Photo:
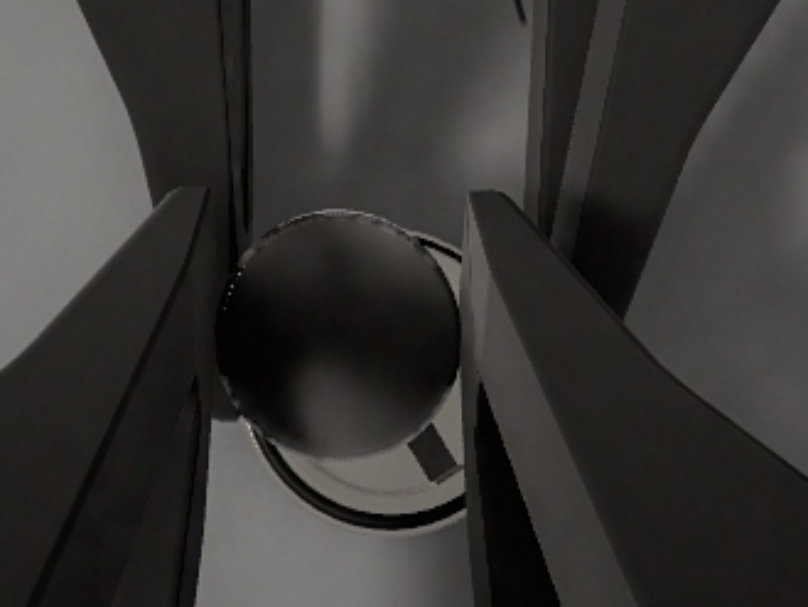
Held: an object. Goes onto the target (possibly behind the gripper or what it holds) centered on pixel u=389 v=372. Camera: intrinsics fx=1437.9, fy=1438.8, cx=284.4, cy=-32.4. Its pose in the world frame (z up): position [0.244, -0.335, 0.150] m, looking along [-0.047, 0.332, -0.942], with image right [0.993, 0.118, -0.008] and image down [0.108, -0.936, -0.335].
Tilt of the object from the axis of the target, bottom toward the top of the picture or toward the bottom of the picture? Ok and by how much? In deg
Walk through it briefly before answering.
Bottom at (338, 331)
10 mm back along its center line: (338, 355)
If it were straight, that would be at (341, 318)
The difference has a component of 36.4 px toward the bottom of the picture
At about 13.61 px/mm, that's 36.4 / 13.61 = 2.7 mm
Its top leans asin(2.7 / 10) = 16° that way, so its bottom points toward the top of the picture
So: 16° up
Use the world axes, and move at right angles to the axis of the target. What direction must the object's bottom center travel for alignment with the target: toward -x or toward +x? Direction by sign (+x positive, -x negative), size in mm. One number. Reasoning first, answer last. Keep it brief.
Move to the right ≈ 5.4 mm, along [0.99, 0.12, 0.00]
Move toward the bottom of the picture ≈ 1.9 mm, along [0.12, -0.99, 0.00]
x: 5.4 × 0.99 + 1.9 × 0.12 = 5.6 mm
So: +5.6
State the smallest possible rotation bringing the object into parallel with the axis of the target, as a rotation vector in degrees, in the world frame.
[-16, 0, 0]
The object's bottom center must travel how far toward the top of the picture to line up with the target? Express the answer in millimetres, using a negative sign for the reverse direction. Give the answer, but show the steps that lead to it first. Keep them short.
Bottom at (338, 331), target at (389, 372)
Gap along the axis ≈ 19.8 mm
Pushed straight on, it lands at (332, 351)
Its miss has a component of 21.1 px toward the top of the picture
Scale that way ≈ 10.88 px/mm
Offset = 21.1 / 10.88 = 1.9 mm
So: -1.9
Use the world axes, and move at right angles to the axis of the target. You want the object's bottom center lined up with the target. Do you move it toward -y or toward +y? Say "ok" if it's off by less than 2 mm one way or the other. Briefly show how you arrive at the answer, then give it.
Move to the right ≈ 5.4 mm, along [0.99, 0.12, 0.00]
Move toward the bottom of the picture ≈ 1.9 mm, along [0.12, -0.99, 0.00]
y: 5.4 × 0.12 + 1.9 × -0.99 = -1.2 mm
So: ok
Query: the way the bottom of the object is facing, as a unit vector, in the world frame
[0.00, 0.27, -0.96]
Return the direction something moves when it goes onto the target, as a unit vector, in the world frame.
[0.00, 0.00, -1.00]
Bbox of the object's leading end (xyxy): [217, 208, 459, 455]
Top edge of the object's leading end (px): (336, 208)
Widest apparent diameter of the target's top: 278 px
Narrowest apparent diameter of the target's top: 265 px
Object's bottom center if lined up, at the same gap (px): (404, 355)
